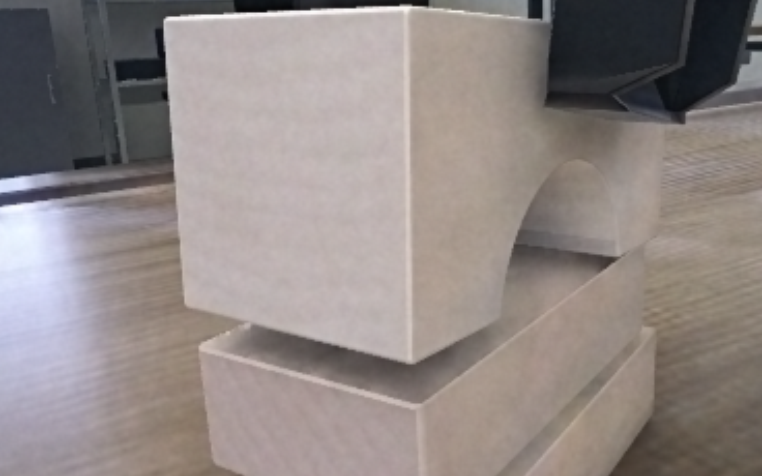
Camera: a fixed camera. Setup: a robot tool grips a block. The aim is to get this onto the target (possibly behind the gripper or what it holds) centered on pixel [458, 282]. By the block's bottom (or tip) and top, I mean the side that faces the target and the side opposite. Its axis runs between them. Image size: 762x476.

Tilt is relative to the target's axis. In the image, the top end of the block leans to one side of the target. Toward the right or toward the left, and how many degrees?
Toward the right, 2.1°

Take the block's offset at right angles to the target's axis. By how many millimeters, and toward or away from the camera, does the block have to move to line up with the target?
1.5 mm away from the camera.

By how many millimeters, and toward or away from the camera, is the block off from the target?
1.5 mm toward the camera.

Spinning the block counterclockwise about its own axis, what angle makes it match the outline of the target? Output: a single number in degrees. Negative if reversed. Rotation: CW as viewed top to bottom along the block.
0.8

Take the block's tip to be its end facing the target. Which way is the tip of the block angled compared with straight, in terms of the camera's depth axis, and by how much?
Toward the camera, 3.2°

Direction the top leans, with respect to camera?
Away from the camera.

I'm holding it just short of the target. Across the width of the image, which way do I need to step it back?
To the left.

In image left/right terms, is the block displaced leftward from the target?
No

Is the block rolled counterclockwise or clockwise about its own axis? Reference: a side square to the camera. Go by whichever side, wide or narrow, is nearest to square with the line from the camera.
clockwise
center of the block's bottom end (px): [462, 267]
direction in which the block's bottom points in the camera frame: [0.00, 0.98, 0.22]
